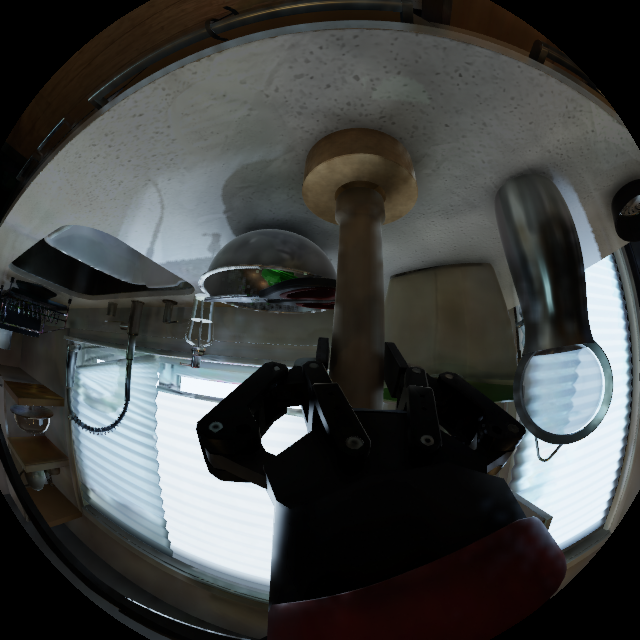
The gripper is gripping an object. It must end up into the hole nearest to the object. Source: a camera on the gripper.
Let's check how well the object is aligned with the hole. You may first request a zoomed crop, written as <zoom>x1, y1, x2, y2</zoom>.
<zoom>270, 170, 520, 420</zoom>
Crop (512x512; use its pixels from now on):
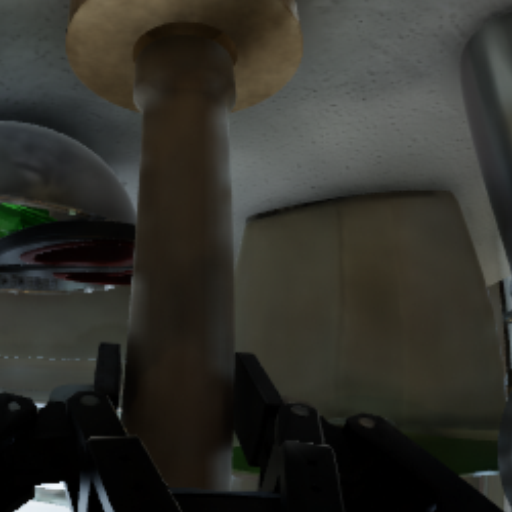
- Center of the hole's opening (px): (185, 56)
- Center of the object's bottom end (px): (184, 64)
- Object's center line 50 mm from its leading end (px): (185, 168)
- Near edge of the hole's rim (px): (183, 20)
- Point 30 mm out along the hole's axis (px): (187, 115)
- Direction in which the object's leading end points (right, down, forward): [0.07, -0.97, 0.22]
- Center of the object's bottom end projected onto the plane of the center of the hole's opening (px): (184, 60)
